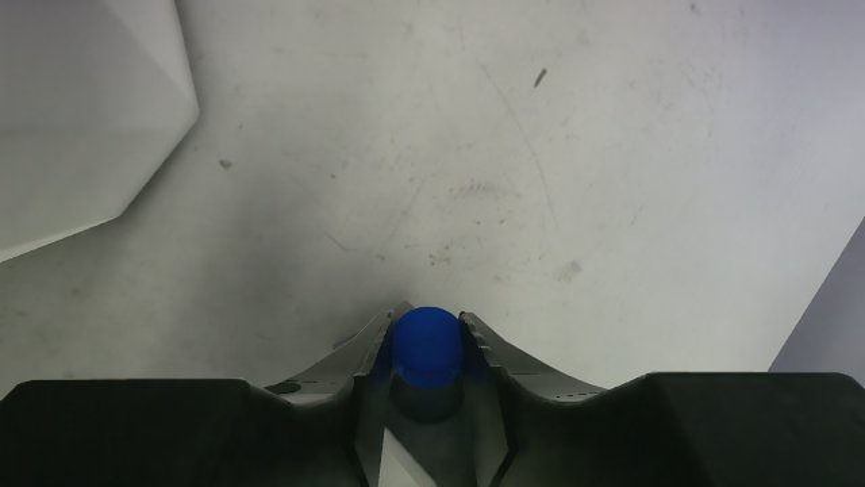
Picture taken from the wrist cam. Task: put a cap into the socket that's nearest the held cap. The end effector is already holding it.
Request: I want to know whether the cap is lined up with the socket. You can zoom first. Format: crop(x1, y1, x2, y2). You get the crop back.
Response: crop(340, 310, 500, 470)
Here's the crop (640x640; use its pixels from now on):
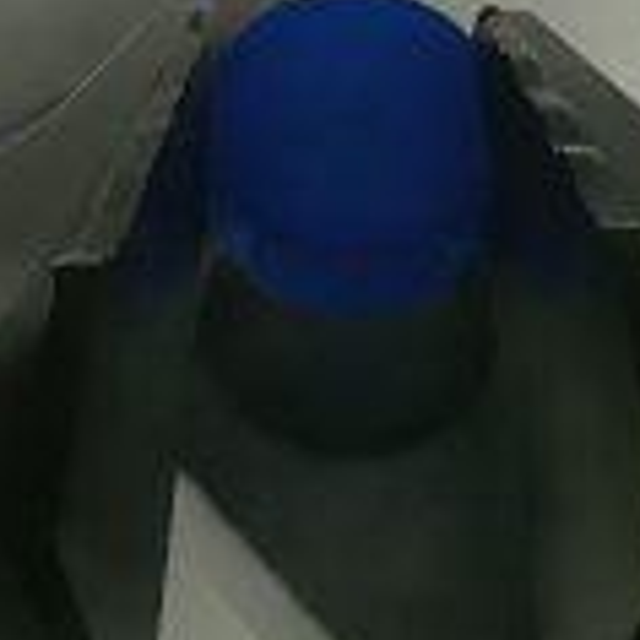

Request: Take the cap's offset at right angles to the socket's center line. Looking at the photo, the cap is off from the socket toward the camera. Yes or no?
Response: No

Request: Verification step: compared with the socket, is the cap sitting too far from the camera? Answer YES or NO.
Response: YES

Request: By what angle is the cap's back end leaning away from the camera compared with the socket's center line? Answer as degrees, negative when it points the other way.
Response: -1

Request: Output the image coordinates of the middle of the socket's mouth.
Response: (349, 292)

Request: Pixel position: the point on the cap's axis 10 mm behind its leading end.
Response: (352, 116)

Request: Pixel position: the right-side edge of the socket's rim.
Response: (506, 296)

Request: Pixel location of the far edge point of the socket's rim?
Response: (352, 154)

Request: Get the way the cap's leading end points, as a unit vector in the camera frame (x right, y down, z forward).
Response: [-0.02, 0.75, 0.66]

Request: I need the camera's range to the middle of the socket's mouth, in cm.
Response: 15.9 cm

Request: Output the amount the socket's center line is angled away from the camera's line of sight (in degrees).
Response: 28°

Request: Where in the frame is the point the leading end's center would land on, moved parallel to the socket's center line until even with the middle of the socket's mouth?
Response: (349, 233)

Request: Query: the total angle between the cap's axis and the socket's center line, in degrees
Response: 1°
